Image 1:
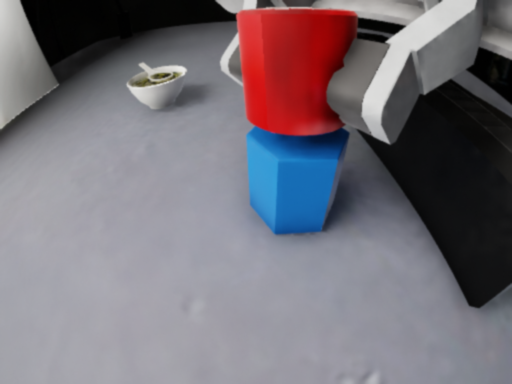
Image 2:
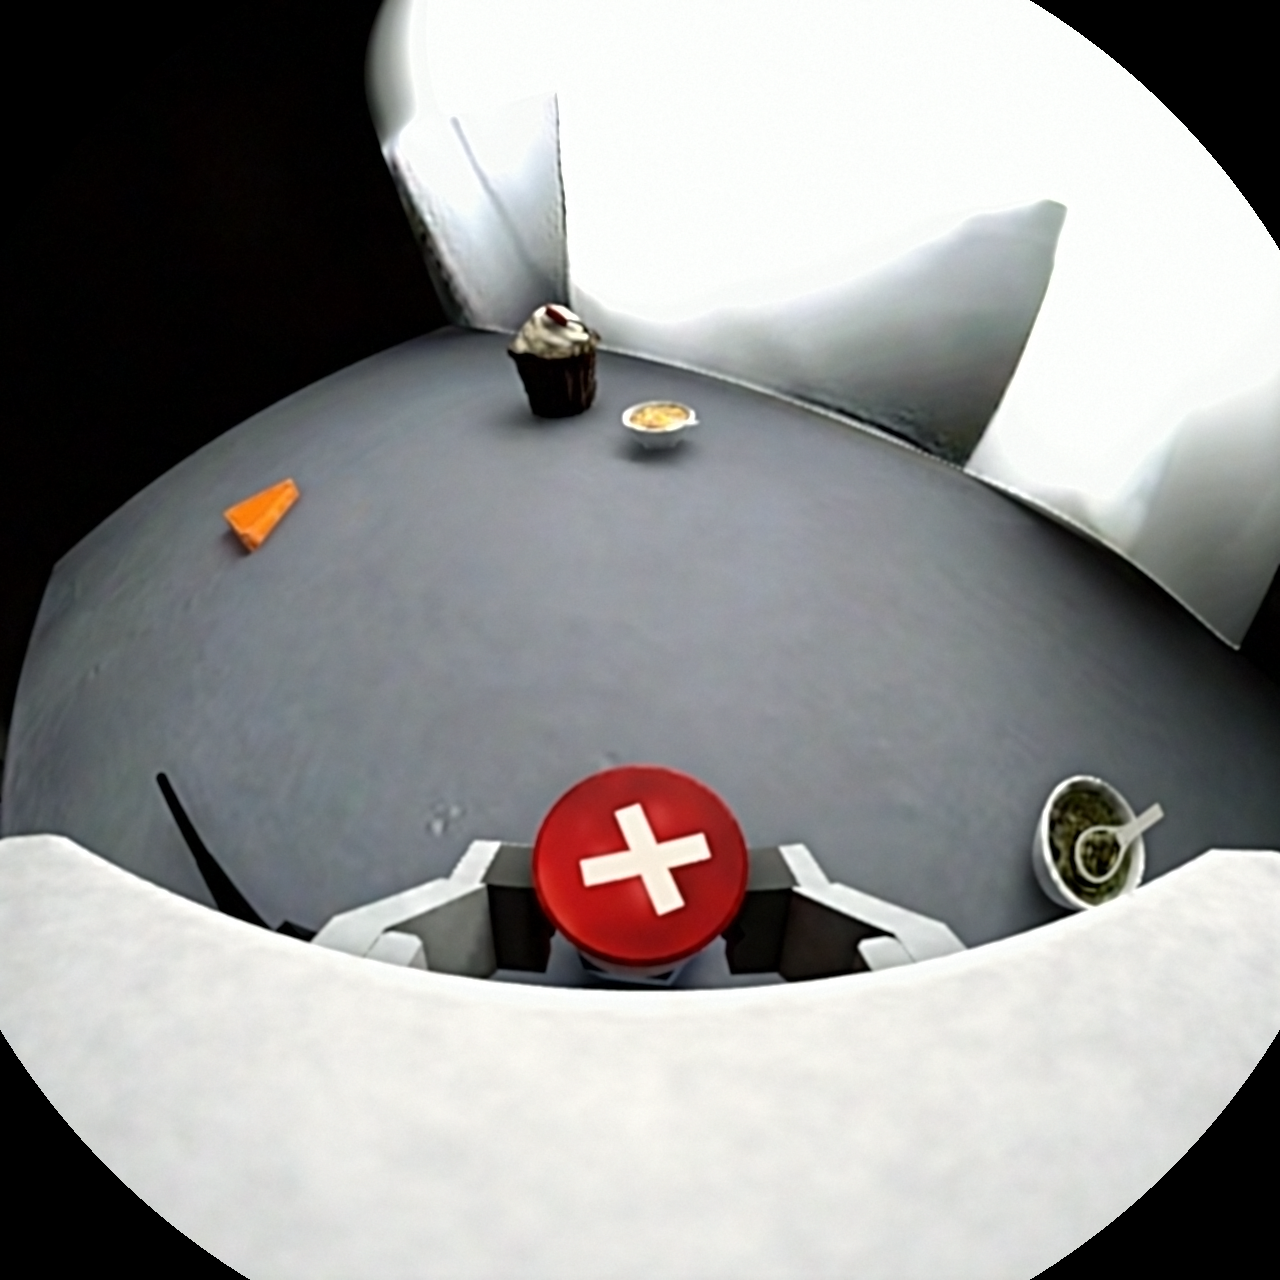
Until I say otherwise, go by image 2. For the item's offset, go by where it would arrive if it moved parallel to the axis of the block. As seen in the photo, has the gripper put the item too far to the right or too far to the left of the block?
It has put it too far to the right.
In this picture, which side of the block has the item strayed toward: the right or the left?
It has strayed toward the right.
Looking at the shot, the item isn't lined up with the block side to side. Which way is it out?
Right
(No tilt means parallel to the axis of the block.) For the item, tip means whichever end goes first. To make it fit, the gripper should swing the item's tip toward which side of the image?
Right
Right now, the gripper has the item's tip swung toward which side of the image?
Left
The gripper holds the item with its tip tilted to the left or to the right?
The tip is tilted to the left.
